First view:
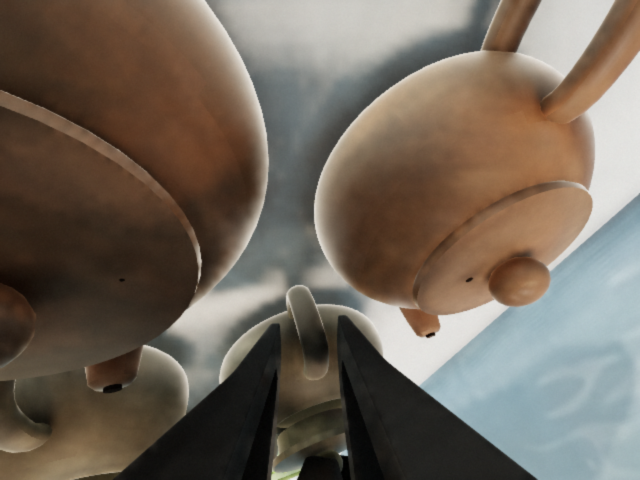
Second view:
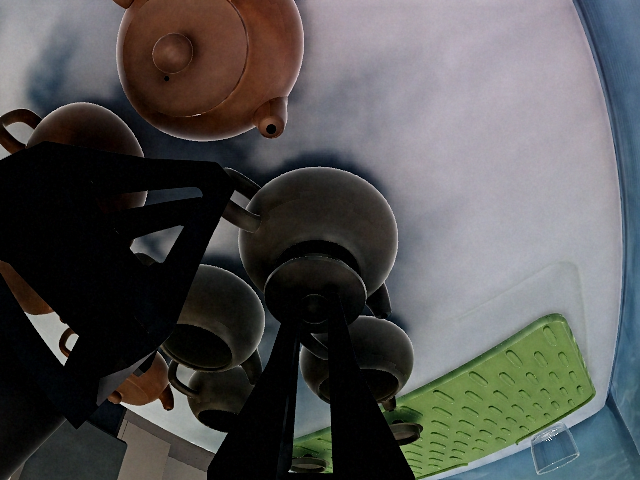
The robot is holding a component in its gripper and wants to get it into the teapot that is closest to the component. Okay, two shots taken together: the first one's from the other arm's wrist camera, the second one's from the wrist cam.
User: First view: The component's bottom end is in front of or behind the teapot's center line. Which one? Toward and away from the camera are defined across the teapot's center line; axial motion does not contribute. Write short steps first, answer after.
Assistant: The first view: leading end at [315, 425], teapot at [318, 415]
The second view: leading end at [315, 284], teapot at [316, 275]
Let g be the gap along the axis, d the offset away from the first view's camera, and s the offset to the right in the first view
s ≈ -2.3 mm
In the first view it looks 3.2 mm out along the axis: 0.98 g + 0.22 d = 3.2
In the second view it looks 0.0 mm across the axis (right is positive): 0.85 d + 0.53 s = 0.0
Solving: g = 2.9 mm, d = 1.4 mm
So: behind

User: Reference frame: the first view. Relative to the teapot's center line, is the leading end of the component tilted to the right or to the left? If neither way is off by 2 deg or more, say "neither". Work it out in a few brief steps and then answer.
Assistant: Leading end at [315, 425]
10 mm back along its center line: [322, 450]
If it were straight, that would be at [322, 450]
The difference has a component of 0.3 px to the right
At about 2.34 px/mm, that's 0.3 / 2.34 = 0.1 mm
Its rear end leans asin(0.1 / 10) = 1° that way, so its leading end points to the left
So: neither

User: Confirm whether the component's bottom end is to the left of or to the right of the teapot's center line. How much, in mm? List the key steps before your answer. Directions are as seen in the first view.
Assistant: Leading end at [315, 425], teapot at [318, 415]
Gap along the axis ≈ 3.0 mm
Pushed straight in, it lands at [313, 418]
Its miss has a component of 5.1 px to the left
Scale that way ≈ 2.2 px/mm
Offset = 5.1 / 2.2 = 2.3 mm
So: 2.3 mm left

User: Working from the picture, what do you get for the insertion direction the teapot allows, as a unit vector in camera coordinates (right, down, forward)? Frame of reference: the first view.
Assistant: [-0.30, -0.70, 0.65]

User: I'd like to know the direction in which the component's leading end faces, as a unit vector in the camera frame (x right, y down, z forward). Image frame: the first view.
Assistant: [-0.32, -0.68, 0.66]

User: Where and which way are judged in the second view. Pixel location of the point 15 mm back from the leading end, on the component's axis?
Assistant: [314, 307]

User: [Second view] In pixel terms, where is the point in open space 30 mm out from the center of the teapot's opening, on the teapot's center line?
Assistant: [314, 325]

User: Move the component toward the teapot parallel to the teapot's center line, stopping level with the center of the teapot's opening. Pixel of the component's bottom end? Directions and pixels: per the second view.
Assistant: [315, 280]
